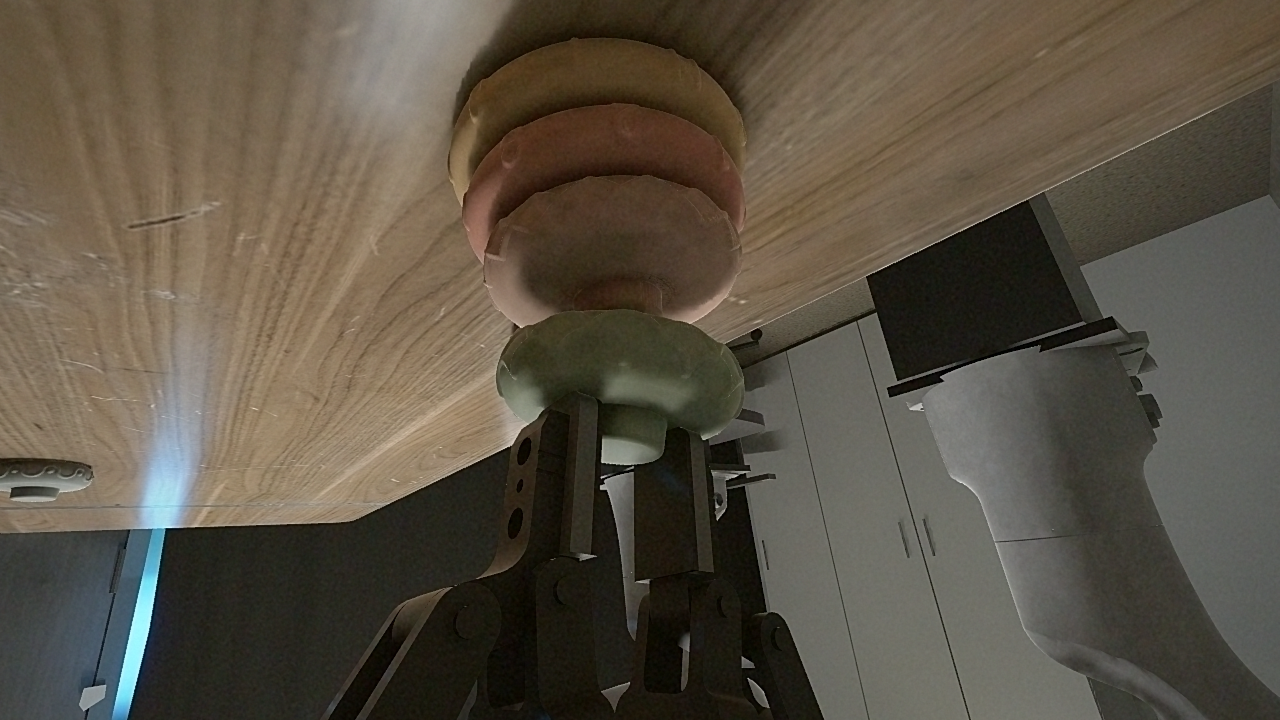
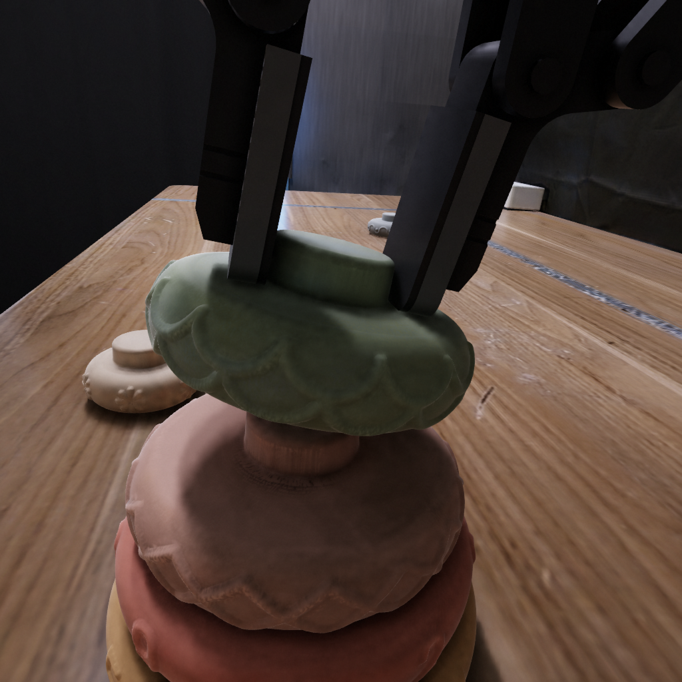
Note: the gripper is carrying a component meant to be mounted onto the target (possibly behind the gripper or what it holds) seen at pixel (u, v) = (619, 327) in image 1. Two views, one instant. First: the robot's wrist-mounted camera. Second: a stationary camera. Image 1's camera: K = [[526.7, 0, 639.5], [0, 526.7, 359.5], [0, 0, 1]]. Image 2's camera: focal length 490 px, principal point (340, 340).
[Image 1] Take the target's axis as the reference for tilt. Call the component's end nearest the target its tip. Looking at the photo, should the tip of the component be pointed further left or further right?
It should be pointed further left.

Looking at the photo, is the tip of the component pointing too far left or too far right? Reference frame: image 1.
It's pointing too far right.

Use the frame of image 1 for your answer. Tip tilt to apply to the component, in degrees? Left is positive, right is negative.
+10°

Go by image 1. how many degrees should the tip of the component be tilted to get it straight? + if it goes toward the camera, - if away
+5°
